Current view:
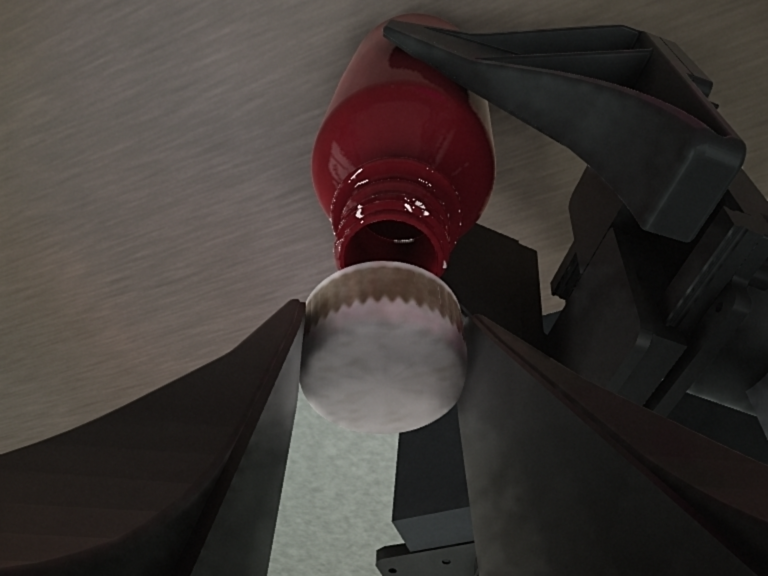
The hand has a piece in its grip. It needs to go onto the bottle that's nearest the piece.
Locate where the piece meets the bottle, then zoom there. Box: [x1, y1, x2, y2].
[270, 120, 590, 440]
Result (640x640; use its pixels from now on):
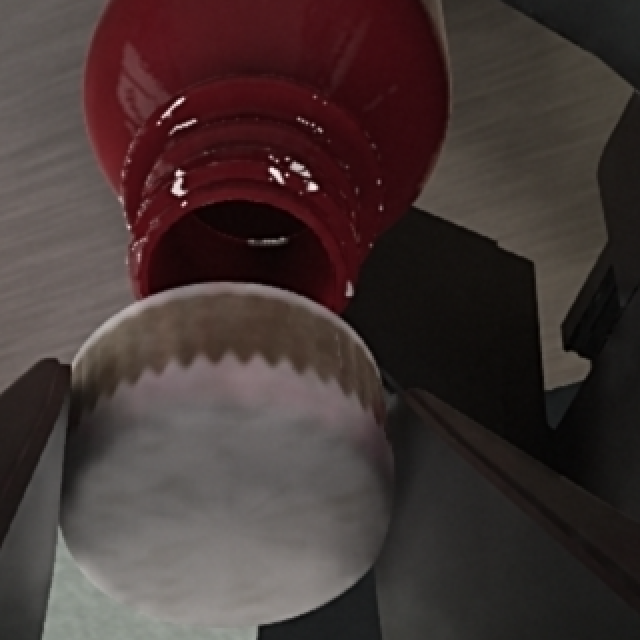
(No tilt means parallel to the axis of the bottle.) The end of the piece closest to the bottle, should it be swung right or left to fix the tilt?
It should be swung right.
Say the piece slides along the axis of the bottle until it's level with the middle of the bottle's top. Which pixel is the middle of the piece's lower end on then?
(244, 252)
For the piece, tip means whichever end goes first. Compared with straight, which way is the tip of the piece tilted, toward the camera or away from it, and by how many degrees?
Toward the camera, 4°
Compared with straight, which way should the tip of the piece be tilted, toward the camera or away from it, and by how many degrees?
Away from the camera, 4°
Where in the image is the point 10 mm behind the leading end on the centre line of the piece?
(226, 484)
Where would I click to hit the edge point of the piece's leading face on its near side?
(242, 280)
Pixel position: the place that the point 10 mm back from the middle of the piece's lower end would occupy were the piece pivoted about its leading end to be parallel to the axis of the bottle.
(213, 477)
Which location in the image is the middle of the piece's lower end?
(222, 408)
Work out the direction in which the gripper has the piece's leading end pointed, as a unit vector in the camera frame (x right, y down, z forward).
[-0.03, -0.63, 0.78]
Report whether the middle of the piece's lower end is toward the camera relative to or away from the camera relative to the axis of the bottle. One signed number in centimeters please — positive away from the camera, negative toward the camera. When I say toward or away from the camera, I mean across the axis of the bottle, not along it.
-0.41
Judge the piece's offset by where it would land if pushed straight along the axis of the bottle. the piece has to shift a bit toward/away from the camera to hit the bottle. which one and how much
away, 4.1 mm
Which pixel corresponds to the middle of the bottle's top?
(241, 282)
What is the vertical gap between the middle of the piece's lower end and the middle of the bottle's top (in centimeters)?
2.90
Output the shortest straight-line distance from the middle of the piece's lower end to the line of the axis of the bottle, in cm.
0.41
